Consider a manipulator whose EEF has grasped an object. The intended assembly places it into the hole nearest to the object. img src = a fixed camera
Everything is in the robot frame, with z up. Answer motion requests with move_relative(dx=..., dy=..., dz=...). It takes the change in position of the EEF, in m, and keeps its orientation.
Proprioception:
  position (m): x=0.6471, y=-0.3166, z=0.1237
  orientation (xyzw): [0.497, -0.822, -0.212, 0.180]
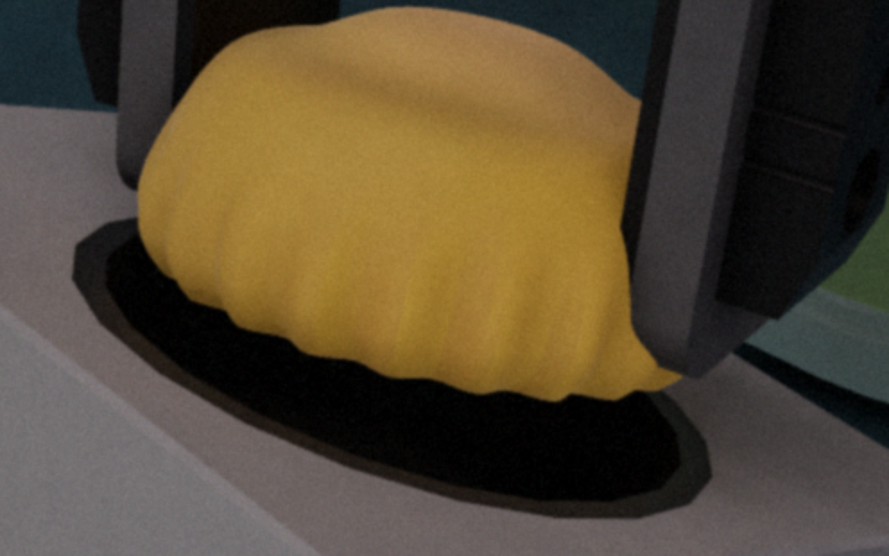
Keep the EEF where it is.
move_relative(dx=0.0000, dy=0.0000, dz=0.0000)
